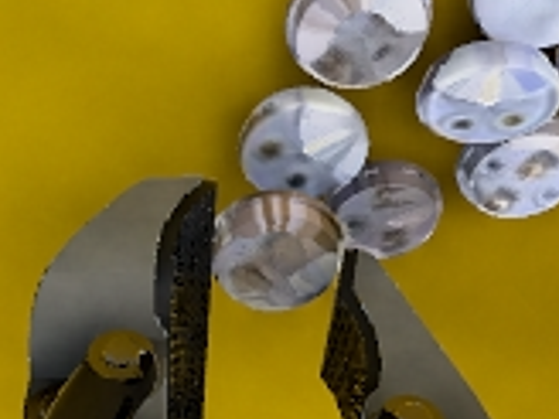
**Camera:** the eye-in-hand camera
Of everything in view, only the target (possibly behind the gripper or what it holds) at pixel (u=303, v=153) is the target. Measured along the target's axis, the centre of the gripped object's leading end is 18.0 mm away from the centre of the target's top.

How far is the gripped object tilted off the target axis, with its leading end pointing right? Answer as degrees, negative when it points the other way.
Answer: -1

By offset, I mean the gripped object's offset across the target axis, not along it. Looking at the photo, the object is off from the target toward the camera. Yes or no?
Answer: No

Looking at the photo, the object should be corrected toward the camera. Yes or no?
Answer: Yes

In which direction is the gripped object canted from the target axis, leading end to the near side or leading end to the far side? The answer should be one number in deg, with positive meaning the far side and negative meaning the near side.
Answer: 9

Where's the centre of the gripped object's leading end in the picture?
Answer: (274, 243)

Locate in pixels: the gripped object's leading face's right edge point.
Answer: (342, 234)

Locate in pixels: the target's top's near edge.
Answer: (298, 102)

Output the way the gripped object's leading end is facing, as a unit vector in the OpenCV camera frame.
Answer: [-0.01, -0.63, 0.78]
